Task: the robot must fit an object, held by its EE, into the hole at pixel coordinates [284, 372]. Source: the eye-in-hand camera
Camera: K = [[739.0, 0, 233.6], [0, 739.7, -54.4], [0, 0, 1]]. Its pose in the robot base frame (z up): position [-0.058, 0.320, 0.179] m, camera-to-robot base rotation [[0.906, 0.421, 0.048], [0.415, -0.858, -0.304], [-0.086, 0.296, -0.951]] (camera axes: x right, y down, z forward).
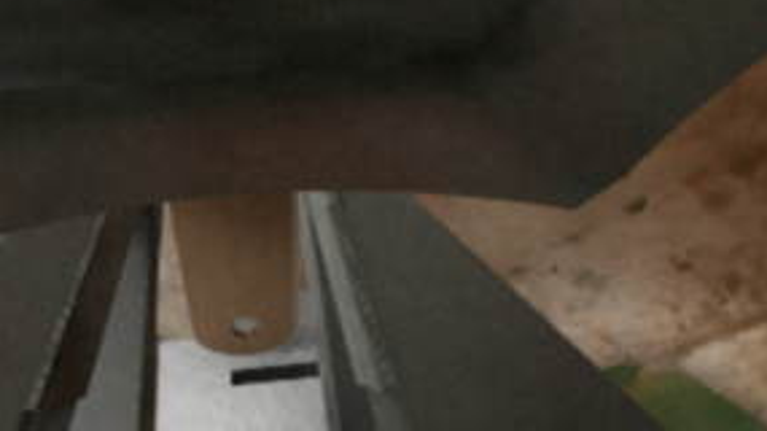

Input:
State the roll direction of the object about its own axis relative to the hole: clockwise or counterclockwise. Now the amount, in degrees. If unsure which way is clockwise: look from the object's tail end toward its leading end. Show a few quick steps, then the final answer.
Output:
Across its leading end, its midline runs from x=222, y=353 to x=273, y=350
Matched to the hole, that would run from x=222, y=353 to x=273, y=351
So it's rolled about 1° counterclockwise
Final answer: 1 degree counterclockwise
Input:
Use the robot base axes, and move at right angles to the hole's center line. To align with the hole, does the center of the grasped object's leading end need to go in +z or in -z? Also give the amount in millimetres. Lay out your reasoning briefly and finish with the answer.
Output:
Move right ≈ 7.8 mm, along [0.80, 0.60, 0.02]
Move down in the image ≈ 4.1 mm, along [0.26, -0.39, 0.88]
z: 7.8 × 0.02 + 4.1 × 0.88 = 3.8 mm
Final answer: 3.8 mm +z
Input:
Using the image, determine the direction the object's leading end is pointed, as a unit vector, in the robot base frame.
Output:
[0.41, -0.84, -0.36]
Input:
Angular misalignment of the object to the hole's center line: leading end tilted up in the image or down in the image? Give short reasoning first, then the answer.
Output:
Leading end at x=247, y=352
50 mm back along its center line: x=236, y=228
If it were straight, that would be at x=184, y=264
The difference has a component of 34.2 px up in the image
At about 5.59 px/mm, that's 34.2 / 5.59 = 6.1 mm
Its tail end leans asin(6.1 / 50) = 7° that way, so its leading end points down in the image
Final answer: Down
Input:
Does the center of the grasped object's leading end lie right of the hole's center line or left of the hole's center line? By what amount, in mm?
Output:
7.8 mm left
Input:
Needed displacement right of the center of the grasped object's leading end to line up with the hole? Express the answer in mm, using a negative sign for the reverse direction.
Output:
7.8
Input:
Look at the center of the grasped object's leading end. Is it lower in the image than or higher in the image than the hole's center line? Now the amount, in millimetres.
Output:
4.1 mm higher
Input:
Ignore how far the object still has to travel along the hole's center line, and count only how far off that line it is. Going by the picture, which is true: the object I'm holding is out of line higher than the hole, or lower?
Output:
higher
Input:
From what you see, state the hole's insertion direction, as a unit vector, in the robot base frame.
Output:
[0.53, -0.70, -0.47]
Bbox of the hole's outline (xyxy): [230, 359, 340, 386]
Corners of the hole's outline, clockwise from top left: x=230, y=370, x=338, y=359, x=340, y=374, x=231, y=386
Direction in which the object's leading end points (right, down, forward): [0.05, 0.79, 0.62]
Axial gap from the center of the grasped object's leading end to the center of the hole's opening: 1.5 mm
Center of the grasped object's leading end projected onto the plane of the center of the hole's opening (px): x=249, y=354
